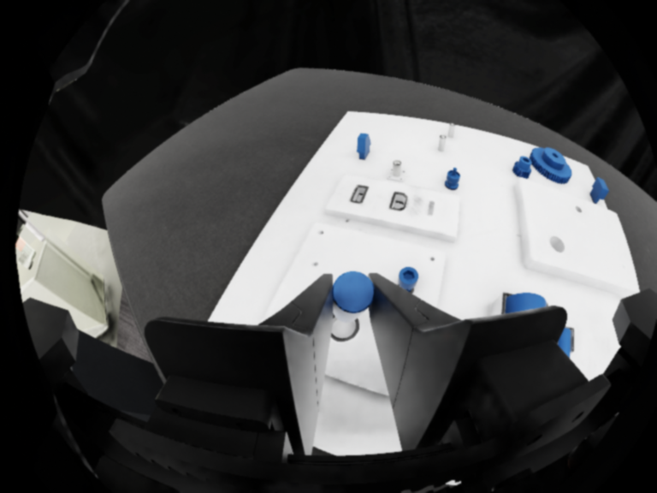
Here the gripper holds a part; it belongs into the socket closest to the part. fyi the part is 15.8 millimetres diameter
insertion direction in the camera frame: [0.15, 0.58, 0.80]
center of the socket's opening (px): (342, 325)
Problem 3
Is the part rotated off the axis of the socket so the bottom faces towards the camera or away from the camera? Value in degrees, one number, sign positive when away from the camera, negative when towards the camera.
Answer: +16
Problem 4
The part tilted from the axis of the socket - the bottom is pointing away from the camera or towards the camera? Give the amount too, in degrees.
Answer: 16° away
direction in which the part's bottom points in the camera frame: [0.02, 0.36, 0.93]
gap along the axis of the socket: 27.1 mm
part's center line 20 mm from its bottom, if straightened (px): (343, 293)
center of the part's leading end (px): (346, 308)
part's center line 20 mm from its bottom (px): (348, 303)
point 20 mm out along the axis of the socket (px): (339, 315)
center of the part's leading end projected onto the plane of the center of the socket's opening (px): (350, 323)
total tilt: 16°
